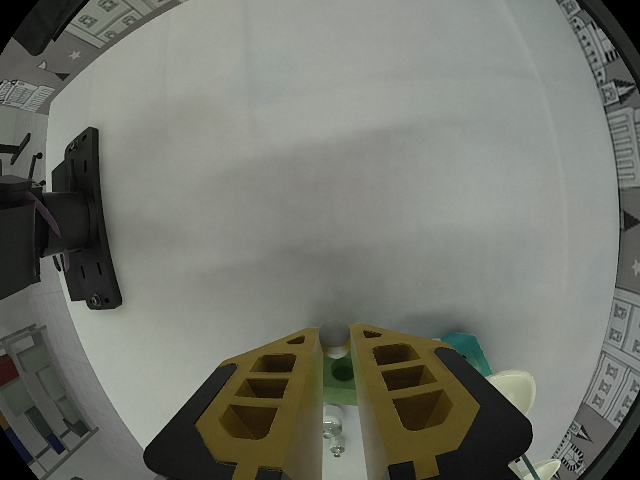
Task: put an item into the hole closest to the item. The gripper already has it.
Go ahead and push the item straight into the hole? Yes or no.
No. Tilt the item's rear end 3 degrees right and 2 degrees away from the camera, pivoting on its leading end. Move the item 0.003 m right and 0.004 m away from the camera. Then push it straight in.
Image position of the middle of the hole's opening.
(344,369)
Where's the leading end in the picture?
(337,354)
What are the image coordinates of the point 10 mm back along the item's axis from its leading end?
(335,343)
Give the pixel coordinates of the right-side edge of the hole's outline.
(357,369)
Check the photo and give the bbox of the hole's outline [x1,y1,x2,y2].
[330, 357, 357, 381]
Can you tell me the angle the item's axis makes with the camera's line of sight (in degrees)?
24
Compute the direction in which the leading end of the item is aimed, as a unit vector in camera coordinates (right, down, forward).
[0.11, 0.76, 0.64]
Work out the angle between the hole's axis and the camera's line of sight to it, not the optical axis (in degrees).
23
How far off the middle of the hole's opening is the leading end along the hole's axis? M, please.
0.026 m
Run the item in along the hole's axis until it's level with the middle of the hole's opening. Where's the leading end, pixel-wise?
(337,376)
